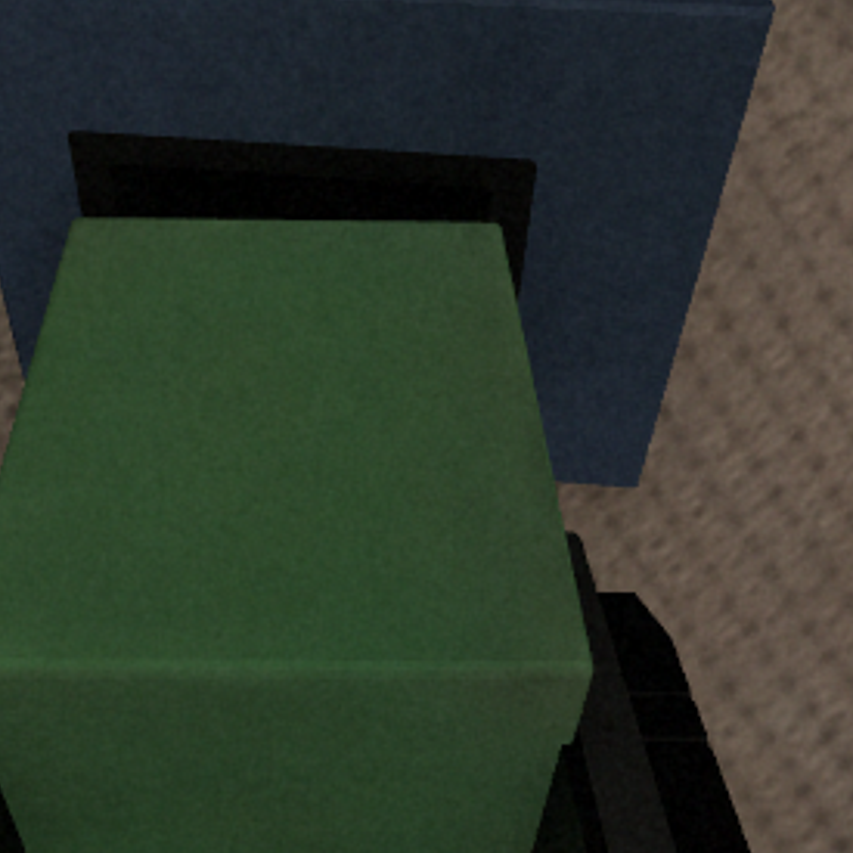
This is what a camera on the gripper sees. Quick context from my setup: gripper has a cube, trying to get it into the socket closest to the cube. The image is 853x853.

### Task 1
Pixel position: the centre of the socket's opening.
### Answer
[301, 310]
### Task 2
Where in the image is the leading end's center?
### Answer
[292, 359]
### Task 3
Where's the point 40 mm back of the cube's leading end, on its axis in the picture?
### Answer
[275, 695]
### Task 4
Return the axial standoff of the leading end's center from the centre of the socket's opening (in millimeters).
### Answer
15.1 mm
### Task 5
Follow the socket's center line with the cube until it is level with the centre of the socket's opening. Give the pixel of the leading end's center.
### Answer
[304, 275]
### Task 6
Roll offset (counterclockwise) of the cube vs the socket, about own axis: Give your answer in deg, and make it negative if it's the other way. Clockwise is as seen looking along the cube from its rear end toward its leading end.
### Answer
0
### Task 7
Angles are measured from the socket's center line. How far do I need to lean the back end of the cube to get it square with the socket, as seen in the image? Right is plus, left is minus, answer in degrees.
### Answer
-4°
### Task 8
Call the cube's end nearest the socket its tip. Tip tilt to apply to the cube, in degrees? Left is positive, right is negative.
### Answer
-4°
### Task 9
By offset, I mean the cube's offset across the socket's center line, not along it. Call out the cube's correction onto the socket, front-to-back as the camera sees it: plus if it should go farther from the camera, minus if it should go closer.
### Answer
+7.2 mm
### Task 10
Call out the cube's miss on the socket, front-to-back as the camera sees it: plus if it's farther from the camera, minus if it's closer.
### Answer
-7.2 mm
